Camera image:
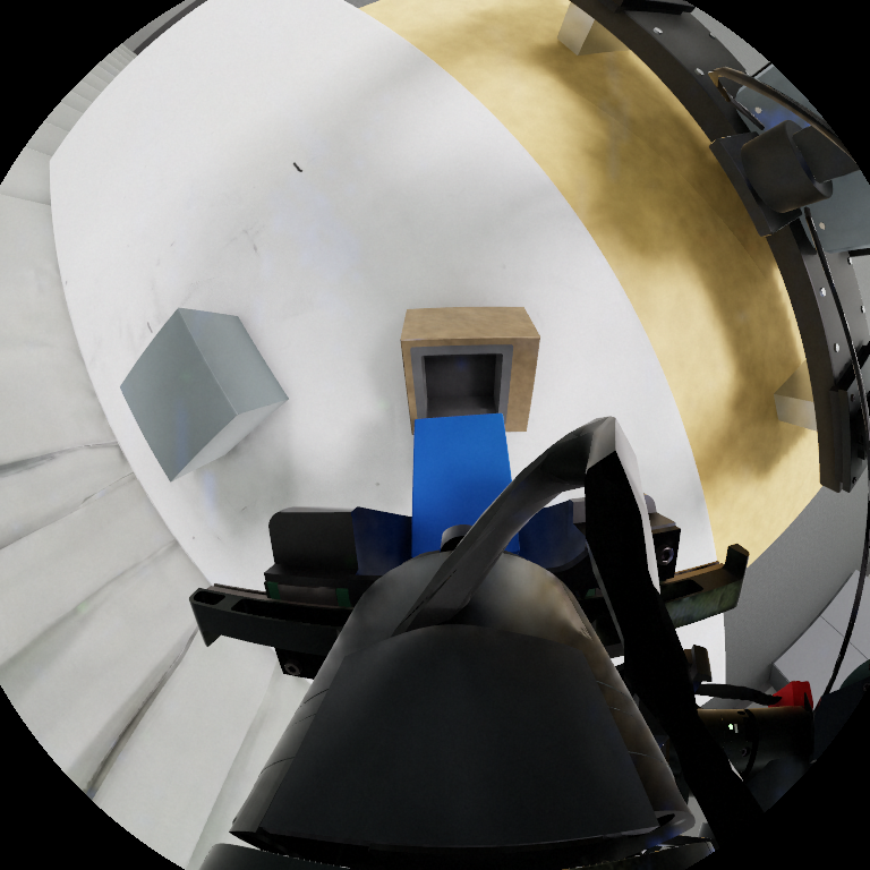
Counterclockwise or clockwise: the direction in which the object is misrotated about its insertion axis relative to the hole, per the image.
counterclockwise
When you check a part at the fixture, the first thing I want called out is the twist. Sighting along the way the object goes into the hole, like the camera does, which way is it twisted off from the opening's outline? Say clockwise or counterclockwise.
counterclockwise
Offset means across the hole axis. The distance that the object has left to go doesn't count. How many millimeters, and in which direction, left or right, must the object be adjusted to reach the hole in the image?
3 mm, right
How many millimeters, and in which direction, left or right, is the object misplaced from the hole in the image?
3 mm, left
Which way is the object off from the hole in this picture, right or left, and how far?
Left, 3 mm
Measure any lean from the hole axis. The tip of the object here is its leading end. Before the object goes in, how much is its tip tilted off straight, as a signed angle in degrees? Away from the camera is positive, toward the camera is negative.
-13.8°
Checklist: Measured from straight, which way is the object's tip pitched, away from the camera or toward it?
The tip is pitched 13.8° toward the camera.
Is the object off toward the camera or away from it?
away
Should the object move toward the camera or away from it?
toward
